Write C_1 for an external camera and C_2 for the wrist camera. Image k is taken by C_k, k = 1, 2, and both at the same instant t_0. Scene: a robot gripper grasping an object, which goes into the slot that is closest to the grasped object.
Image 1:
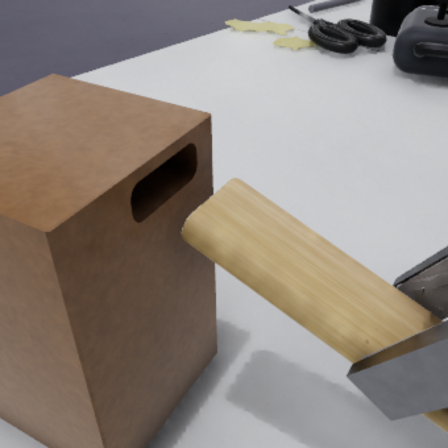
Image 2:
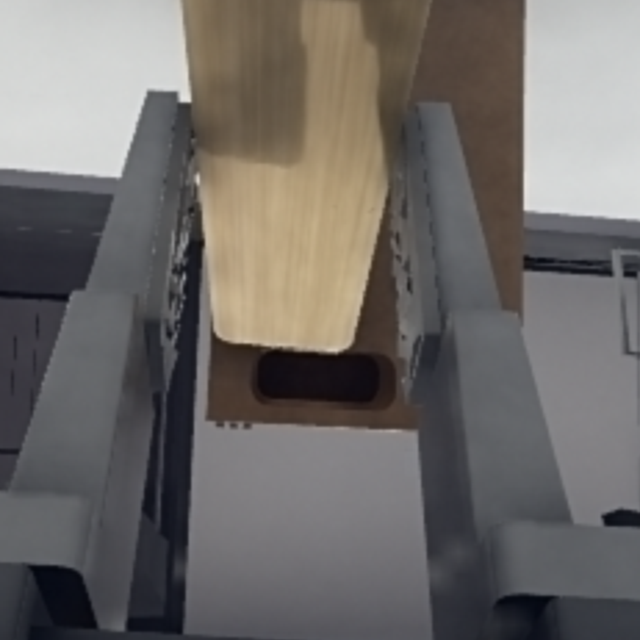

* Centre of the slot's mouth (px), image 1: (166, 181)
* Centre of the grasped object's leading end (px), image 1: (207, 204)
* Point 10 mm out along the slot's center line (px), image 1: (197, 191)
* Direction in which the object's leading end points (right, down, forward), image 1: [-0.80, -0.58, 0.14]
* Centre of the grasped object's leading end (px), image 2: (283, 327)
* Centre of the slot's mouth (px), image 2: (323, 379)
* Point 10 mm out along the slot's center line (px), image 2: (325, 380)
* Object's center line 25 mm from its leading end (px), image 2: (287, 271)
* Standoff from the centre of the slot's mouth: 0.0074 m
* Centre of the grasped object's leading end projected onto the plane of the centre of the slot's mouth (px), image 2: (283, 328)
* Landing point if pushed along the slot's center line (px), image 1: (186, 197)

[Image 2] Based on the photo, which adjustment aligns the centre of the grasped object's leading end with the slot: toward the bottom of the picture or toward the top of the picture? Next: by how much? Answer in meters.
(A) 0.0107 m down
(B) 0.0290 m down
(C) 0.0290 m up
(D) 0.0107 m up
A

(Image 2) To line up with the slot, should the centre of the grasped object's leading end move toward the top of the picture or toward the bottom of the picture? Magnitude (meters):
0.0107 m down

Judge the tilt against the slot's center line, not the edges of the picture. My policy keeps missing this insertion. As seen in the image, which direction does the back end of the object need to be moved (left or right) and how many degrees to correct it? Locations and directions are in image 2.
Left, 2 degrees

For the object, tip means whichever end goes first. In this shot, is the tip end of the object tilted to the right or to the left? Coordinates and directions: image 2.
It's tilted to the left.

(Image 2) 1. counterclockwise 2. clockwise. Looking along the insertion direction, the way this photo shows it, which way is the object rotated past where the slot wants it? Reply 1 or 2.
2

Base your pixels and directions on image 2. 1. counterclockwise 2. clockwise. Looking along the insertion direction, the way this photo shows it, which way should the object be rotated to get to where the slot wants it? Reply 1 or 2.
1

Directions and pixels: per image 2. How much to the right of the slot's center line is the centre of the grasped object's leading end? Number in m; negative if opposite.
-0.0082

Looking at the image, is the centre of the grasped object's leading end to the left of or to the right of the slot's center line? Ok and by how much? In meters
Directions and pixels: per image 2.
0.0082 m left

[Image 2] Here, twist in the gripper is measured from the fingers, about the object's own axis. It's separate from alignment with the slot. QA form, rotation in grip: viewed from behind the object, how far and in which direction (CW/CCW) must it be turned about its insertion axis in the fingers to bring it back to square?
2° CCW

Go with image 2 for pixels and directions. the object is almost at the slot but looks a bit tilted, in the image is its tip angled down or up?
its tip is angled down.

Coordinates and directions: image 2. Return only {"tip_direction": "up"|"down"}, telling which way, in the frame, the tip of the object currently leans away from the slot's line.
{"tip_direction": "down"}

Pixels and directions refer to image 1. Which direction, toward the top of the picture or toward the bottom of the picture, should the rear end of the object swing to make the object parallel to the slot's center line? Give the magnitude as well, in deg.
17° up

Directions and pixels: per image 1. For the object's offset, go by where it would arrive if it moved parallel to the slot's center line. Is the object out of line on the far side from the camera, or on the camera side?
On the far side from the camera, 13.3 mm.
